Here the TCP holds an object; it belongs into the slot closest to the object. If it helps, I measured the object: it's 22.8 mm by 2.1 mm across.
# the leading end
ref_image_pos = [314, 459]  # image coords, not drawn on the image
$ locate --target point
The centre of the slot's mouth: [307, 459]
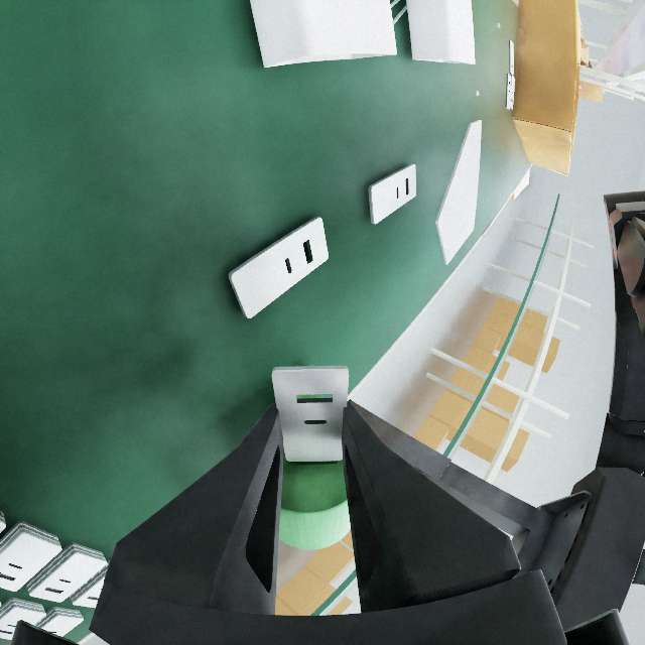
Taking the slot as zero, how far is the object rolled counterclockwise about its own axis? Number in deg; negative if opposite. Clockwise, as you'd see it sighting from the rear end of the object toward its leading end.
-1
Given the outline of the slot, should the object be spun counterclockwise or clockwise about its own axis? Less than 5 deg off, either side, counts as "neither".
neither
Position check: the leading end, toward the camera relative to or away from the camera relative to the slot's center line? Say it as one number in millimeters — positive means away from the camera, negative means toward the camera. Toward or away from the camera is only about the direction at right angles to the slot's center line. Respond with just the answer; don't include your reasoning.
-2
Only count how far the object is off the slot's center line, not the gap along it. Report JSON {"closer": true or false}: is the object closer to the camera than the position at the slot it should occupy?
{"closer": true}
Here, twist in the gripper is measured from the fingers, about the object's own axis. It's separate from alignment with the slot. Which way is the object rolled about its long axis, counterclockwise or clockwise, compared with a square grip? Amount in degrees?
0 deg
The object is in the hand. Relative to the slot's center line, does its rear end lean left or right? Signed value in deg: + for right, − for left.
-1
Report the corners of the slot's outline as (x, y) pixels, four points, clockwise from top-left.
[276, 455], [338, 453], [339, 463], [276, 465]
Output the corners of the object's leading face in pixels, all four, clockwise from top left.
[286, 457], [342, 456], [342, 460], [286, 461]
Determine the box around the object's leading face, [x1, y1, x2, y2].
[286, 456, 342, 461]
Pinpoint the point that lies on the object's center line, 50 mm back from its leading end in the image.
[310, 370]
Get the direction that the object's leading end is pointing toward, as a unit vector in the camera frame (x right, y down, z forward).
[0.01, 0.82, 0.57]
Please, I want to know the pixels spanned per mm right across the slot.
2.4
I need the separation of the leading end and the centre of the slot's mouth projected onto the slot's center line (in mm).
3 mm
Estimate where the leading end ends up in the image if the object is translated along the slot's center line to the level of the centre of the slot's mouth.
[314, 462]
